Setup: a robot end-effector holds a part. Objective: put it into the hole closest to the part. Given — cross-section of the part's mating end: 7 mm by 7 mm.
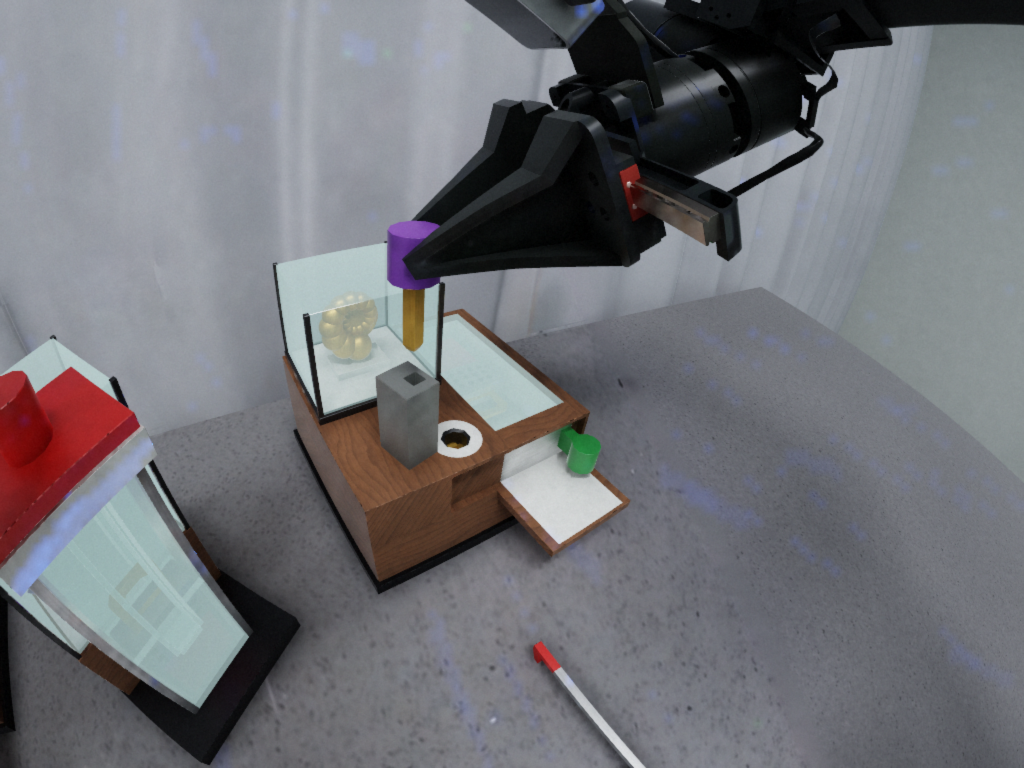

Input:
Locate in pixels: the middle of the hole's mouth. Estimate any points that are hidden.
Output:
(414, 378)

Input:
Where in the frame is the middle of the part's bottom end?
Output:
(413, 348)

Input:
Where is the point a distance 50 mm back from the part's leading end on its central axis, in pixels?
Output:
(415, 245)

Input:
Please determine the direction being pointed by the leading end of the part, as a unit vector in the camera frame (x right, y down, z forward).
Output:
[-0.12, 0.79, 0.59]

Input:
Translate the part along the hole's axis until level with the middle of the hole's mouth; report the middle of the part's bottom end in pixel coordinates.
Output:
(413, 378)

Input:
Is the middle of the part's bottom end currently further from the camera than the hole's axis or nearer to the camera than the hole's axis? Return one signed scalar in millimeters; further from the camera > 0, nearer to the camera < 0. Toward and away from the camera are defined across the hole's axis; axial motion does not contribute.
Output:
0.2

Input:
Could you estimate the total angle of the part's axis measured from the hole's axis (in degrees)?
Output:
0 degrees
